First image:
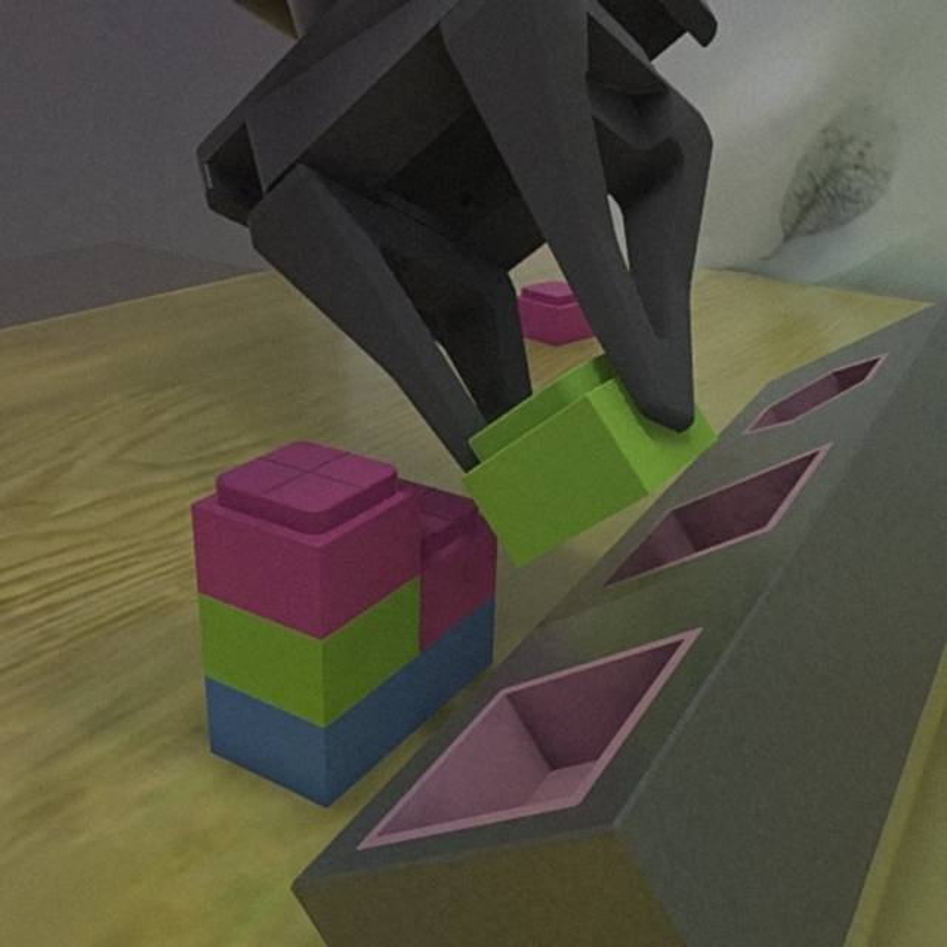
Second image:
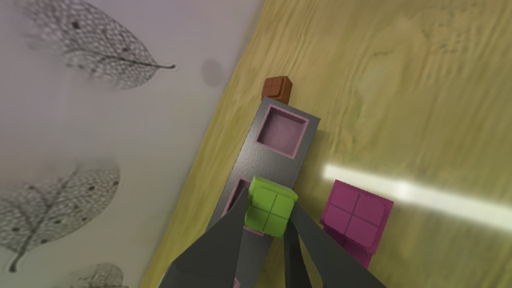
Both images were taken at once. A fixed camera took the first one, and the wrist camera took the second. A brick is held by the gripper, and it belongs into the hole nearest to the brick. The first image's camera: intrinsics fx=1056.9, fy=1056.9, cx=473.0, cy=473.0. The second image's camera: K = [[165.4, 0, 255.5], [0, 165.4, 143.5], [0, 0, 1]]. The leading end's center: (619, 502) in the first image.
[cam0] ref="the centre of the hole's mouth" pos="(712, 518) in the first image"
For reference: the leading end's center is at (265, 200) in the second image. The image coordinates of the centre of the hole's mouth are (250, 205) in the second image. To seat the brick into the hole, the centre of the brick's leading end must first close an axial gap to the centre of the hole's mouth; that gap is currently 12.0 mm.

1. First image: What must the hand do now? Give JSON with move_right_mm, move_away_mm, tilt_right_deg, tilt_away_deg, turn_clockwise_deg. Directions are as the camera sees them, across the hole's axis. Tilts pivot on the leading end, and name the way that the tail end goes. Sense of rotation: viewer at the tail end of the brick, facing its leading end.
{"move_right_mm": 13.3, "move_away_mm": 5.1, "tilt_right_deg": 2, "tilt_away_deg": -6, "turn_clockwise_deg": 2}
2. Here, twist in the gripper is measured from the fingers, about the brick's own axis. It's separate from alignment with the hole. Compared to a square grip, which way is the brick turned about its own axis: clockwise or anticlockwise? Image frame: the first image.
clockwise
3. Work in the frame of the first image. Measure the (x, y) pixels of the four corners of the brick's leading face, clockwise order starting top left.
(515, 569), (594, 509), (719, 438), (650, 494)
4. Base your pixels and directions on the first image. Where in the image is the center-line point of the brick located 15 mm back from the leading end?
(574, 433)
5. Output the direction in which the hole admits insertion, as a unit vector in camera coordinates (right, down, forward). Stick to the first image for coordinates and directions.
[0.51, 0.86, 0.08]
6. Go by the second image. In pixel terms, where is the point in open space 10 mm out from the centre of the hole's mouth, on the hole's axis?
(250, 208)
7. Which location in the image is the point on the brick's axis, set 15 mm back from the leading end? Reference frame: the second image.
(268, 207)
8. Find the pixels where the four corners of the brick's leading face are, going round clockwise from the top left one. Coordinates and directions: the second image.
(254, 174), (291, 188), (276, 226), (239, 212)
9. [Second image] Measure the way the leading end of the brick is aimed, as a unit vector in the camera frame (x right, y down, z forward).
[-0.05, 0.01, 1.00]
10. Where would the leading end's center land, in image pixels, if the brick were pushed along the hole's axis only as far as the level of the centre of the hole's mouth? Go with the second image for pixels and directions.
(264, 197)
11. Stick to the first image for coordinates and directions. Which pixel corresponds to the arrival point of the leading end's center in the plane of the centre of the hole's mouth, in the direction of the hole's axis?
(651, 558)
